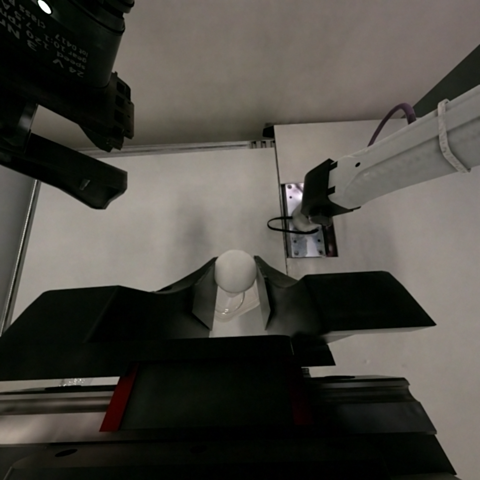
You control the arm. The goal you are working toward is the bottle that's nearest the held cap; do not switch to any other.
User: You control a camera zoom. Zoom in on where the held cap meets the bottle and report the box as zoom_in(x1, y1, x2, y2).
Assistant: zoom_in(160, 220, 280, 340)
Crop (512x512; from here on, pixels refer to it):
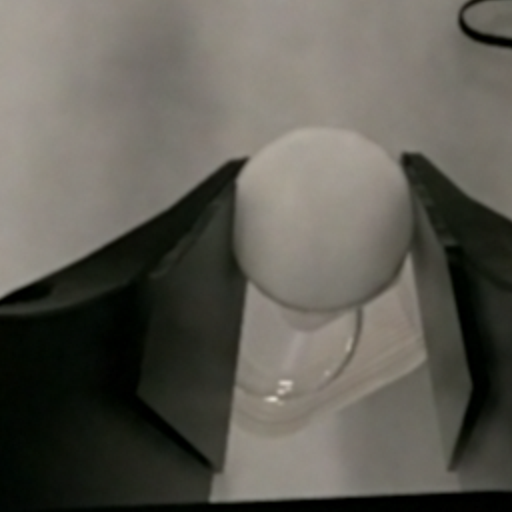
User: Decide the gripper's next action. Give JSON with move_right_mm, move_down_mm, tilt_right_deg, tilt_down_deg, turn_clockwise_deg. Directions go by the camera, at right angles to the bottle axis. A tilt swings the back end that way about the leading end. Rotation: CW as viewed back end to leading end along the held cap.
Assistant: {"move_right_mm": -11.7, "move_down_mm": 23.1, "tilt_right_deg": 1, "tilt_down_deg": 13, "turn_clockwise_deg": 0}
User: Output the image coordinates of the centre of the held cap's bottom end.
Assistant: (324, 222)
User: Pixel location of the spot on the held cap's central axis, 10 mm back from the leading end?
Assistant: (321, 213)
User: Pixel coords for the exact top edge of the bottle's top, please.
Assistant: (276, 245)
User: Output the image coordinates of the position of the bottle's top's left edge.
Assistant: (198, 323)
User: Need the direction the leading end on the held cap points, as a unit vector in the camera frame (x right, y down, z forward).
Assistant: [0.04, 0.39, 0.92]
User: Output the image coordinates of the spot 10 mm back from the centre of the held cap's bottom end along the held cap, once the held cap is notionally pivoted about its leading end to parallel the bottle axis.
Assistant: (321, 225)
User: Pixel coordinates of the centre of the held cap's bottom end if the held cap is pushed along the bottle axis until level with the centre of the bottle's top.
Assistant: (326, 221)
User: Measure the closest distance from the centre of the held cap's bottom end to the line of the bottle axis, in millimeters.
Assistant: 25.9 mm
